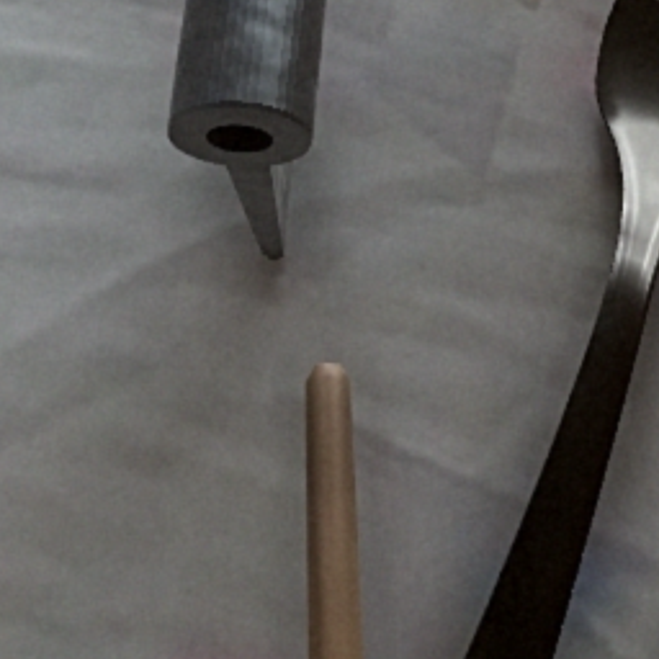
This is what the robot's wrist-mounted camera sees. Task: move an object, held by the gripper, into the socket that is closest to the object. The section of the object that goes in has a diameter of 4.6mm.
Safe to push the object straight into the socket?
No. Tilt the object's tail end 6.0 degrees left, pivoting on its leading end. Shift the object 10 mm left and 3 mm away from the camera. Then guide it straight in.
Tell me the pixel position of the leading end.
[327, 365]
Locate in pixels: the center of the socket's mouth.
[239, 139]
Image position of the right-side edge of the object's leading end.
[350, 365]
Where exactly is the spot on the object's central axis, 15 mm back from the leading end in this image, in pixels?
[332, 535]
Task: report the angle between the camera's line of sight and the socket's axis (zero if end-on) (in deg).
64.2
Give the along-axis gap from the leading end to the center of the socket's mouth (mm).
23
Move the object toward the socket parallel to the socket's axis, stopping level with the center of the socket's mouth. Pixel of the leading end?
[345, 131]
